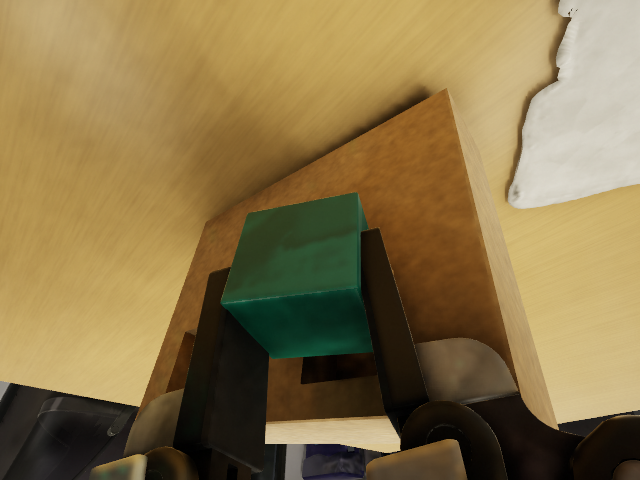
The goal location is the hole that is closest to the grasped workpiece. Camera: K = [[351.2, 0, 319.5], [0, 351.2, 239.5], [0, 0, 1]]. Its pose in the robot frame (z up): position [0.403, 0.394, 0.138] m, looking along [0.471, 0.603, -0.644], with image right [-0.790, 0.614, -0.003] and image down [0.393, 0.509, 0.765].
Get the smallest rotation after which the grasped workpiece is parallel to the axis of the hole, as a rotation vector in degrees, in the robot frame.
[-3, 0, 20]
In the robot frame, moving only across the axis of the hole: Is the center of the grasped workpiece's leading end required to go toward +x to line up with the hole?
no
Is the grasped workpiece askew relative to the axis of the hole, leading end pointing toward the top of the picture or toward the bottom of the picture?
down
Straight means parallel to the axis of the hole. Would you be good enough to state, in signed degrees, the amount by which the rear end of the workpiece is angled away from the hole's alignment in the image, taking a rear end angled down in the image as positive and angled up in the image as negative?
-16°
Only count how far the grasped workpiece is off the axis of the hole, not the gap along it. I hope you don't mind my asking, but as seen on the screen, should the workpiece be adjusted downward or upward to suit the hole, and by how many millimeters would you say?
Downward, 1.4 mm
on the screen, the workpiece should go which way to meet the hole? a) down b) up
a
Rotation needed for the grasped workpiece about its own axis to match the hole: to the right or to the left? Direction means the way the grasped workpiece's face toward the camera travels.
left
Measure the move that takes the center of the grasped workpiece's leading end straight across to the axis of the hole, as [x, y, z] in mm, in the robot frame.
[-1.0, 0.0, 2.9]
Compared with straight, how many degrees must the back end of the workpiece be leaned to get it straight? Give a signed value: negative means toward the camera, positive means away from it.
+13°
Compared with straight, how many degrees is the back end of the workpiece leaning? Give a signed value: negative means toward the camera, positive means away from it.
-13°
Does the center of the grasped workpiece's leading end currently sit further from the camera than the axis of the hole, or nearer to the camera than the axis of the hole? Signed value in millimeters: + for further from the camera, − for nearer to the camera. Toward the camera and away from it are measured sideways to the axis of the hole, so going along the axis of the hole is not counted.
+2.7
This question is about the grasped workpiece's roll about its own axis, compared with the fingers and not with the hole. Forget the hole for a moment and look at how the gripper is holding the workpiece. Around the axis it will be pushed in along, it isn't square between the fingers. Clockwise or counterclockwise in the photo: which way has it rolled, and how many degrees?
clockwise, 8 degrees
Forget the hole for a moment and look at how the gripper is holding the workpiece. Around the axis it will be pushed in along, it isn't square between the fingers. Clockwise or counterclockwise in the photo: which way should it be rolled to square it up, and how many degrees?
counterclockwise, 8 degrees
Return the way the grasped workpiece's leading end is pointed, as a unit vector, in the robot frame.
[0.35, 0.94, 0.06]
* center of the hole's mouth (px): (346, 326)
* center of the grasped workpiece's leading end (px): (328, 308)
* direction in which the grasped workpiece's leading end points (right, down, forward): [0.30, 0.66, 0.69]
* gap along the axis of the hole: 7.2 mm
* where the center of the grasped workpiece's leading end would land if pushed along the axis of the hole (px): (343, 318)
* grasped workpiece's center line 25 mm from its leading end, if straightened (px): (263, 265)
